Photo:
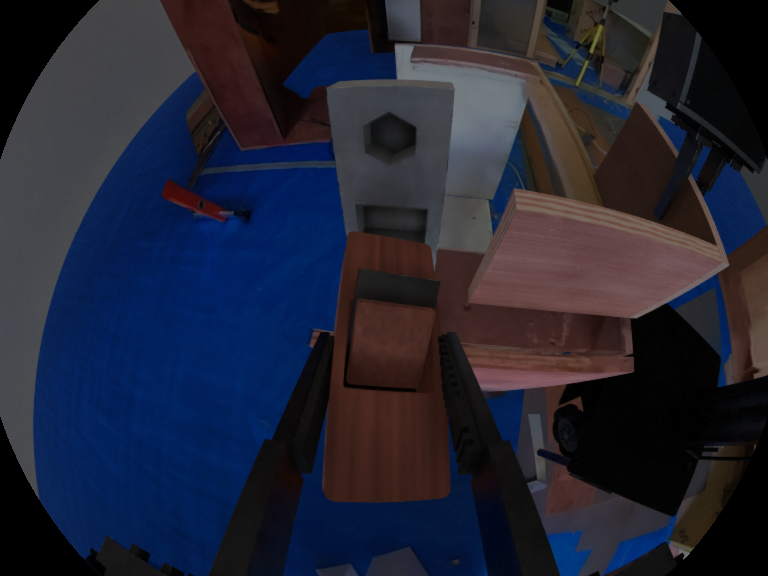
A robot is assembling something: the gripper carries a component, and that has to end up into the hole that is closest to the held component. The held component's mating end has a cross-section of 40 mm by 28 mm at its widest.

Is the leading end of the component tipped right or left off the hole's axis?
Left

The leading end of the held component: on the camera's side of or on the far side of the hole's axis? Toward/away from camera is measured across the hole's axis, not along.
Camera's side

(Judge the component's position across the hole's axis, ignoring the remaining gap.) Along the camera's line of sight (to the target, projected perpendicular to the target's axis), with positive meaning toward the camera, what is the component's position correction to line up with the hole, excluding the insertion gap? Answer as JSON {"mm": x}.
{"mm": -3.2}

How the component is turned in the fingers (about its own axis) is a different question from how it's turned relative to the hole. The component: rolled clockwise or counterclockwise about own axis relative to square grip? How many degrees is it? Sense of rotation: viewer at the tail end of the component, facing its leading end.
Clockwise, 14 deg

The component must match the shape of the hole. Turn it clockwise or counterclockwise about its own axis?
Counterclockwise

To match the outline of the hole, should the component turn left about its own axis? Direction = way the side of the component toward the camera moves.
Yes

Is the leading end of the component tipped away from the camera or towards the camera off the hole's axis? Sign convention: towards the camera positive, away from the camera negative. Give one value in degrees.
+3

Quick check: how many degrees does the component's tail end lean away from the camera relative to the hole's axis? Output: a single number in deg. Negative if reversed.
+3

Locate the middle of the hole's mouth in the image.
(391, 226)

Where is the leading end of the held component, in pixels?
(383, 256)

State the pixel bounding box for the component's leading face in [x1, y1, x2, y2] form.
[341, 230, 430, 278]

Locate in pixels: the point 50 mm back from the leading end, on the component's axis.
(382, 349)

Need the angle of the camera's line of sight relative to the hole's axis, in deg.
38 deg

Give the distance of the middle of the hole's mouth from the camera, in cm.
16.5 cm

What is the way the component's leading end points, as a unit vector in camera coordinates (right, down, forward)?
[0.01, -0.82, 0.58]

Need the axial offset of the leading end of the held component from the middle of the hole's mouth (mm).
29.0 mm

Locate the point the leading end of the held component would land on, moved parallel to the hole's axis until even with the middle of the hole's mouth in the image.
(391, 222)
